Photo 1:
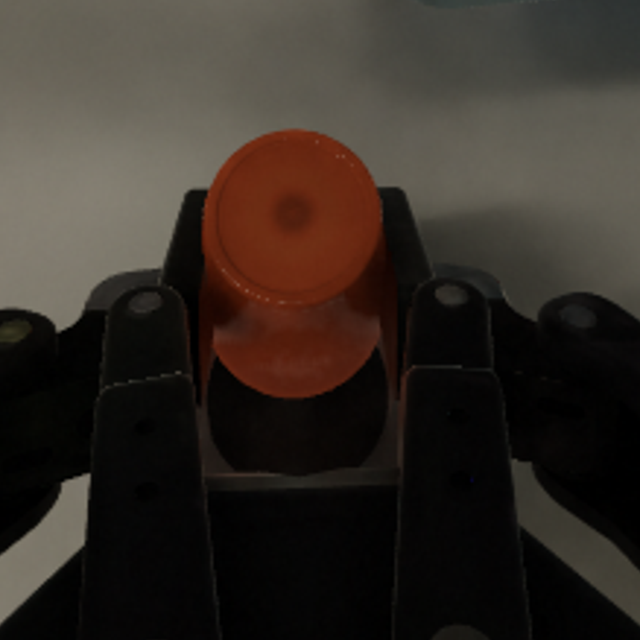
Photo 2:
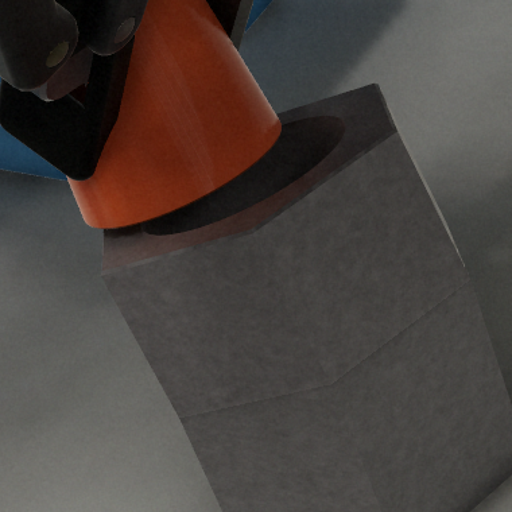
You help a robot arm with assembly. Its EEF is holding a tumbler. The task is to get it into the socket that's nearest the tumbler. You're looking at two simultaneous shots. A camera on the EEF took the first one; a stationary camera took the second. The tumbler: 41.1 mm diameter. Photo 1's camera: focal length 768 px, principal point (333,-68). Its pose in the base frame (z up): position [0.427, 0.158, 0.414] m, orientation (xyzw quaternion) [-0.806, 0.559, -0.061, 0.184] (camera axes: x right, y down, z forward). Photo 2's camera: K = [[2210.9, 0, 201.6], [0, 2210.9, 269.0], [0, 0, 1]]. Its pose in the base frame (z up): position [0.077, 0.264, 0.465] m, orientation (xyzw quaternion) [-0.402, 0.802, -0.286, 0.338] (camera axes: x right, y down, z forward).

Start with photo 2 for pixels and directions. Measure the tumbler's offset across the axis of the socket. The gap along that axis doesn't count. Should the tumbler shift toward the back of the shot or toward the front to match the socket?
Toward the front
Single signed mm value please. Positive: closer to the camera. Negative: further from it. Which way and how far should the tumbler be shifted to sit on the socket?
12
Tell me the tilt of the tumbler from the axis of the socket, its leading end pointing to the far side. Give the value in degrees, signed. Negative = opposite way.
1
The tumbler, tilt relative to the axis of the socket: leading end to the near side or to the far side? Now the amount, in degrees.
Far side, 1°
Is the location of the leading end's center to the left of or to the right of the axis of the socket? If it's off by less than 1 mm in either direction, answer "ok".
Left
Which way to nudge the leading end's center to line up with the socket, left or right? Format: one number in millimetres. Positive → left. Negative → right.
-10
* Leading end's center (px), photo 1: (295,292)
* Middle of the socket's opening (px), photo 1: (297,372)
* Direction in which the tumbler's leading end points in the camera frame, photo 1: [-0.03, 0.63, 0.78]
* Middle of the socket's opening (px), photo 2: (242,174)
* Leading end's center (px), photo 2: (182,172)
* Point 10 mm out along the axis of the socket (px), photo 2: (217,127)
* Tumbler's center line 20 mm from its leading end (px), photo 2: (136,79)
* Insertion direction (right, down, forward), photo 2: [0.45, 0.84, 0.30]
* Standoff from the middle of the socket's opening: 2 mm
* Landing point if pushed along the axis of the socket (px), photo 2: (188,182)
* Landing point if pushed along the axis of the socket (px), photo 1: (295,295)
